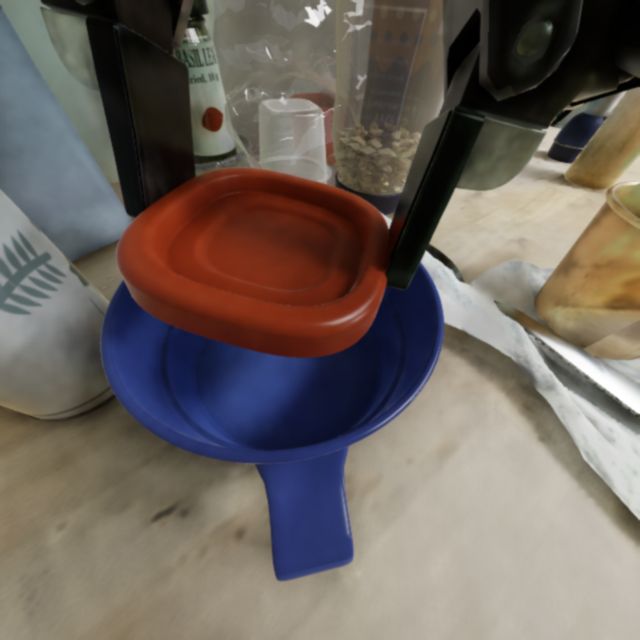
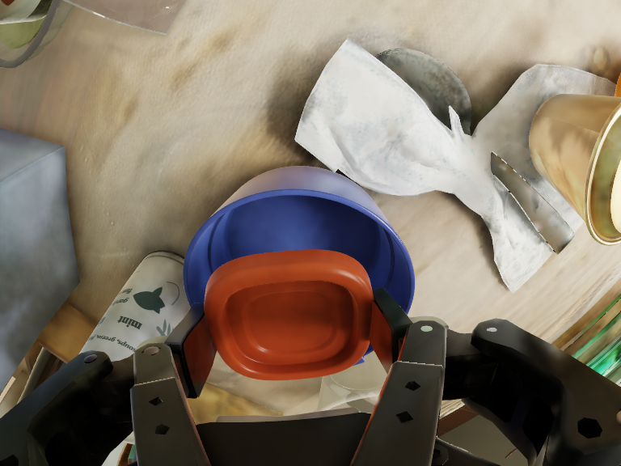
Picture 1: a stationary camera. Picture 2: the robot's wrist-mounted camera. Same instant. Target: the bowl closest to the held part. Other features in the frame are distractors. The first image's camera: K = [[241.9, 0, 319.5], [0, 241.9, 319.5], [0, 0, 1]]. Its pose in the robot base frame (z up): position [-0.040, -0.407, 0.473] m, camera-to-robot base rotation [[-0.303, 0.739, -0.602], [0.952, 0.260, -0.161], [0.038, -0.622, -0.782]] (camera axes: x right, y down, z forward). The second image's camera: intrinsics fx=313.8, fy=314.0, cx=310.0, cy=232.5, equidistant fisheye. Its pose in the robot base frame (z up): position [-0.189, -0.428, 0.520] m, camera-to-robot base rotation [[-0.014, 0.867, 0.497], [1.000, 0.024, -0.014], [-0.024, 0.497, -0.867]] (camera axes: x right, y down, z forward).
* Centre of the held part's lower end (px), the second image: x=290, y=318
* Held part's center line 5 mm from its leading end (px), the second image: x=291, y=327
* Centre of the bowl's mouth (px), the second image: x=296, y=301
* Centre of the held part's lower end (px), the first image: x=274, y=252
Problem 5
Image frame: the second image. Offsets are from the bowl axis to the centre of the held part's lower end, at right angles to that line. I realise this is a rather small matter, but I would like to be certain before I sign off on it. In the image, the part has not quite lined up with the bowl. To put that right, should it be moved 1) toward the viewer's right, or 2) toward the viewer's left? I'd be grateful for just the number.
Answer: 1
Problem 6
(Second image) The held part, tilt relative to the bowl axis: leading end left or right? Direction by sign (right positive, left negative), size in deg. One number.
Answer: -6
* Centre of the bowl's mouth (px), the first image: x=282, y=282
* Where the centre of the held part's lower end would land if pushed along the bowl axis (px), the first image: x=278, y=280
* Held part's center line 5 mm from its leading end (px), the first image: x=274, y=238
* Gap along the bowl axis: 11.3 mm
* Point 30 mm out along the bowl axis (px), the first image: x=272, y=189
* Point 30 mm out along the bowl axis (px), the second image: x=292, y=355
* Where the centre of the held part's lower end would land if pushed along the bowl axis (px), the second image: x=292, y=300
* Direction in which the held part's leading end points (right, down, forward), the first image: [-0.14, 0.60, 0.79]
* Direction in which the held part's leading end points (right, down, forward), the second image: [-0.08, -0.49, 0.87]
